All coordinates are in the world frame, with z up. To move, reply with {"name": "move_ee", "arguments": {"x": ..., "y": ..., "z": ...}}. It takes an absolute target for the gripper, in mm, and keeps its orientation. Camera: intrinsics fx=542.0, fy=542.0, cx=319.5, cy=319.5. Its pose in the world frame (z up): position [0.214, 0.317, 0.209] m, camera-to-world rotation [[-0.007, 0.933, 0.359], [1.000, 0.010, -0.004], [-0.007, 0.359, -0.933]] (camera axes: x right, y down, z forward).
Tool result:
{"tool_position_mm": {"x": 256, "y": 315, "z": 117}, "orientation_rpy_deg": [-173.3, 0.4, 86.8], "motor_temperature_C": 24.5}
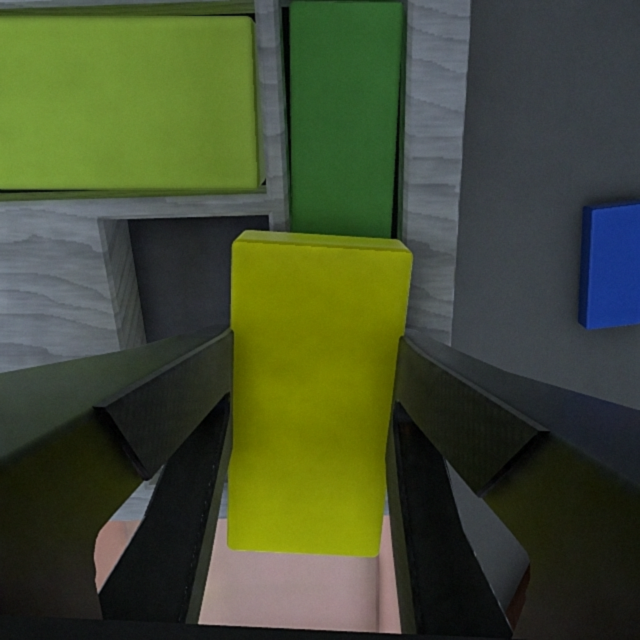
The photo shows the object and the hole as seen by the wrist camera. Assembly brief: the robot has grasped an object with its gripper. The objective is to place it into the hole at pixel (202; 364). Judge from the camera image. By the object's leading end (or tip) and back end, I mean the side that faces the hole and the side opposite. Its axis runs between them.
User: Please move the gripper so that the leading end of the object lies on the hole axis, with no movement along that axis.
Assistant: {"name": "move_ee", "arguments": {"x": 256, "y": 292, "z": 117}}
